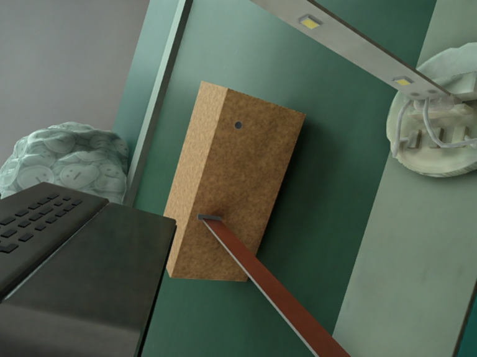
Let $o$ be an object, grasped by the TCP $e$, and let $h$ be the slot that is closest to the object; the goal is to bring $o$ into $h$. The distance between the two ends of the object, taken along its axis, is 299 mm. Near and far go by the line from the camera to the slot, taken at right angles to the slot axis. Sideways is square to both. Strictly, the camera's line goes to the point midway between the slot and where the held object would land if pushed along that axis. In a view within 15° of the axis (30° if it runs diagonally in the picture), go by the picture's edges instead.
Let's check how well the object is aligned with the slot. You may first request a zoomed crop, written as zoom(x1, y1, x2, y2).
zoom(150, 170, 250, 270)
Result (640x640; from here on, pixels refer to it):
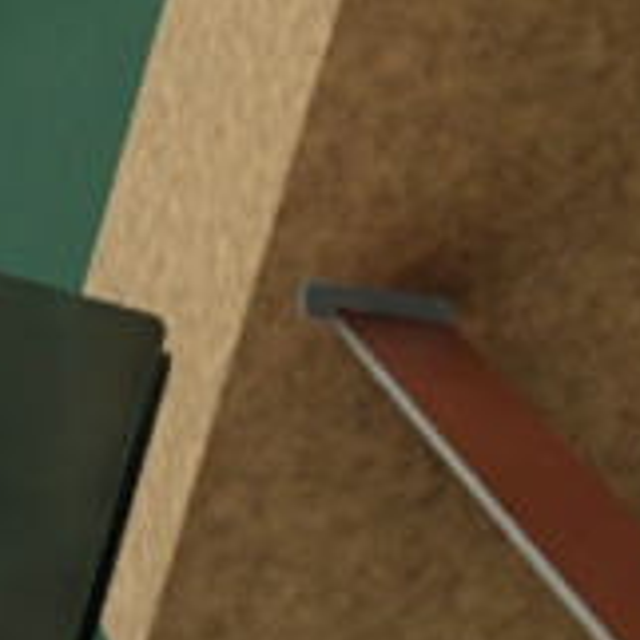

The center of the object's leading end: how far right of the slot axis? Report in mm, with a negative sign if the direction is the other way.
0.5
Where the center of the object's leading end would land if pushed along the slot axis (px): (383, 313)
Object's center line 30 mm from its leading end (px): (549, 504)
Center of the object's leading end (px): (388, 319)
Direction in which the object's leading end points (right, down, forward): [-0.41, -0.29, 0.86]
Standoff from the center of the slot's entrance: 1.0 mm
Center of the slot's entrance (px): (375, 312)

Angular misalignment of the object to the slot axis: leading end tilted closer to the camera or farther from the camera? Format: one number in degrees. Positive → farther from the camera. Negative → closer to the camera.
1
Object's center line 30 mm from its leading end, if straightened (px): (537, 519)
